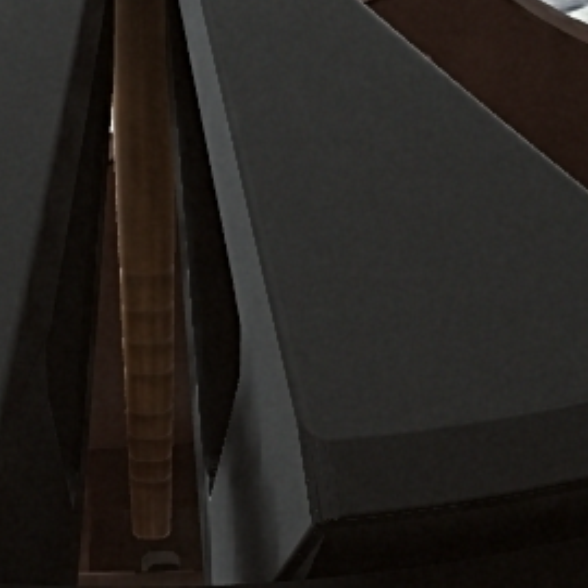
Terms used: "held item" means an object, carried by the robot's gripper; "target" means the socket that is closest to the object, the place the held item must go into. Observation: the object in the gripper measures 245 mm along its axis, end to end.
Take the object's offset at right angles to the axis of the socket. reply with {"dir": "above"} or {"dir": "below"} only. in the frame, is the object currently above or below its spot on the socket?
{"dir": "above"}

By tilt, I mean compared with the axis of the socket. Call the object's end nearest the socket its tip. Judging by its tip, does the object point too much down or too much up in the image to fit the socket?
down

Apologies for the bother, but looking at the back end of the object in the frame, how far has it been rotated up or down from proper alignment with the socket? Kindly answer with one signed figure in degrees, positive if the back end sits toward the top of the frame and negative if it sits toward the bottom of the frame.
+7.8°

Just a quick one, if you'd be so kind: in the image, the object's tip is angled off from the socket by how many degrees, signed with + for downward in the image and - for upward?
+7.8°

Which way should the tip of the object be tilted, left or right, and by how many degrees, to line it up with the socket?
Right, 3.7 degrees
